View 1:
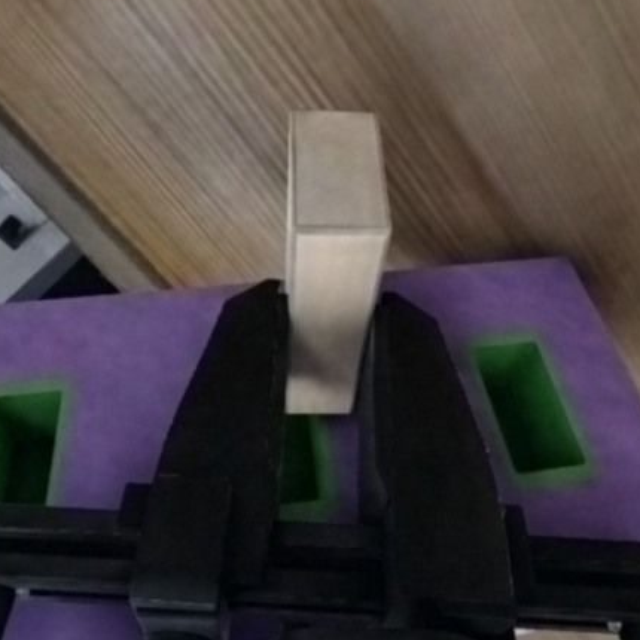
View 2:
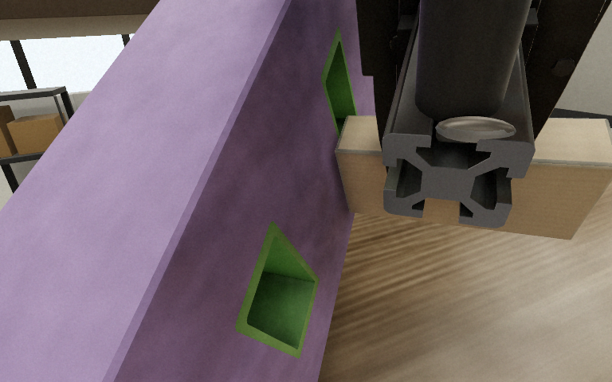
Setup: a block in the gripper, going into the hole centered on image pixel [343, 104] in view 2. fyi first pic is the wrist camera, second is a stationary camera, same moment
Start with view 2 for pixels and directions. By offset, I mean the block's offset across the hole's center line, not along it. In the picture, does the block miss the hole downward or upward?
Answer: It misses downward in the picture.

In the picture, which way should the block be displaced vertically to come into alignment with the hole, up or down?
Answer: Up

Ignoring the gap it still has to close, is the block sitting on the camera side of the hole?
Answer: No

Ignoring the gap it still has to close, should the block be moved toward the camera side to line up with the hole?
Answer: Yes

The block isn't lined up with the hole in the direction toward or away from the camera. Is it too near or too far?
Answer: Too far
